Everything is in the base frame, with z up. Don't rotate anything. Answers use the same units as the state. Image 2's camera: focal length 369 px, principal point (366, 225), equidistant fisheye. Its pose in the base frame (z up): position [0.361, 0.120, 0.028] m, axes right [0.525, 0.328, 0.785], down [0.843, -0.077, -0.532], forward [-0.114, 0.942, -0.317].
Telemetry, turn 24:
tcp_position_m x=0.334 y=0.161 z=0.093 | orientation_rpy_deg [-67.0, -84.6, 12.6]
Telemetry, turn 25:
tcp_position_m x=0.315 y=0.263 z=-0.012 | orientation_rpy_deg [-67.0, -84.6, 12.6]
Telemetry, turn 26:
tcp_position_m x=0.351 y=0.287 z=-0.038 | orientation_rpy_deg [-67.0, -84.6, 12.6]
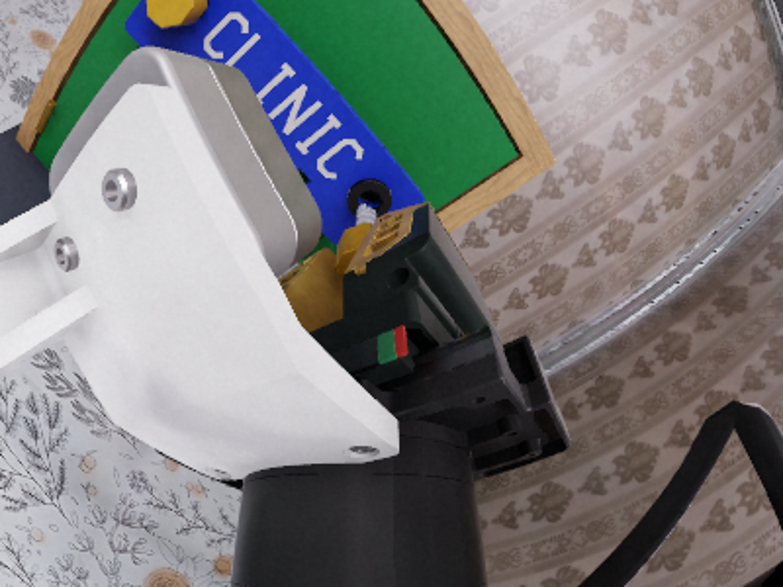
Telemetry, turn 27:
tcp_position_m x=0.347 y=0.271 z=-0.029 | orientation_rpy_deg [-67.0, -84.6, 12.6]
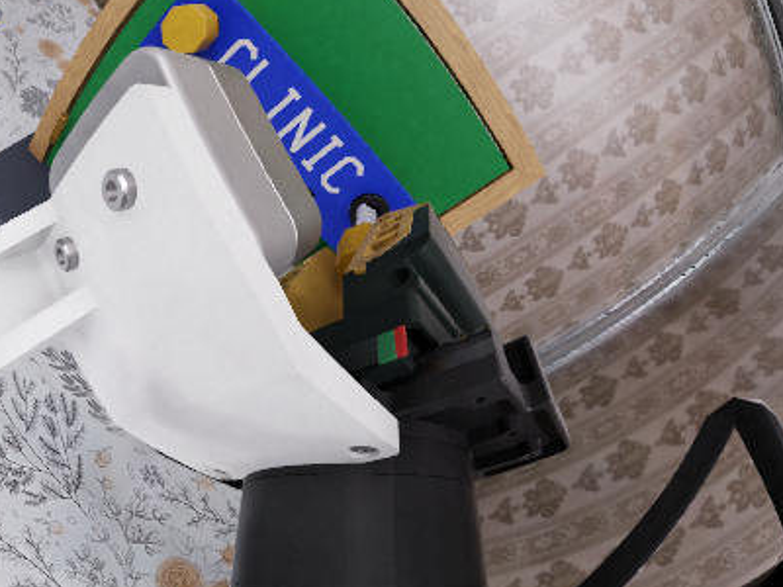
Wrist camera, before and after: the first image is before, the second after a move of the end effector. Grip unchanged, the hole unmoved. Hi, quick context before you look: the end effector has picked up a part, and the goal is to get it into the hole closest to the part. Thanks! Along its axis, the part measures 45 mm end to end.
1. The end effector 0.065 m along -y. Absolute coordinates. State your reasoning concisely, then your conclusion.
Now at x=0.347 y=0.271 z=-0.029
Move by x=0.000 y=-0.065 z=0.000
x: 0.347 + 0.000 = 0.347
y: 0.271 - 0.065 = 0.206
z: -0.029 + 0.000 = -0.029
Answer: x=0.347 y=0.206 z=-0.029
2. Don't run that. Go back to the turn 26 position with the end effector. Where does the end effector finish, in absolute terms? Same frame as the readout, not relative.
x=0.351 y=0.287 z=-0.038
